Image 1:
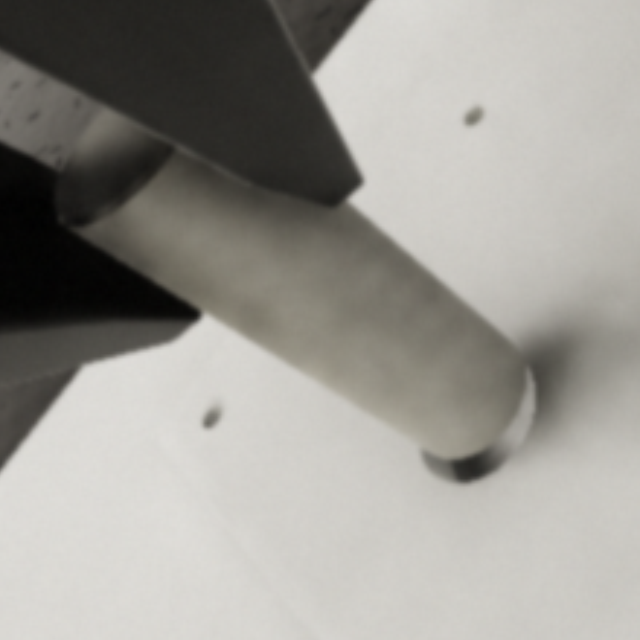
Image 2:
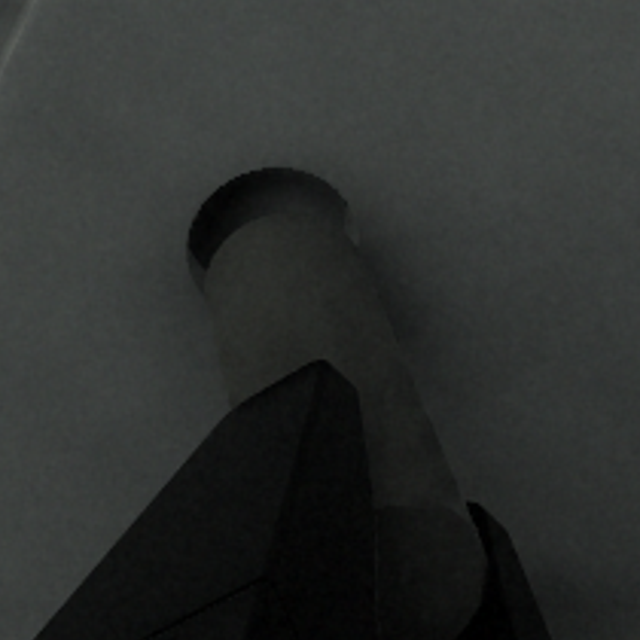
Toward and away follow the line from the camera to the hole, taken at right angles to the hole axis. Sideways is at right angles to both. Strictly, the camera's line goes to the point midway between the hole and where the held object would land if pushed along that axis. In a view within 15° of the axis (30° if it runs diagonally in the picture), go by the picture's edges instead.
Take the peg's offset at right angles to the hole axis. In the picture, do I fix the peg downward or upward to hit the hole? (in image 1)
Fix it downward in the picture.
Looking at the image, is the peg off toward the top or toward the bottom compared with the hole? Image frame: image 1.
It's off toward the top of the image.
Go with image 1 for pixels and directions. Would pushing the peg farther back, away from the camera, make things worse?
No
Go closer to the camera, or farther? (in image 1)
Farther.
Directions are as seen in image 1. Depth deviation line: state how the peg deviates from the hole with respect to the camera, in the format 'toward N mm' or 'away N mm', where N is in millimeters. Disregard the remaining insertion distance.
toward 2 mm
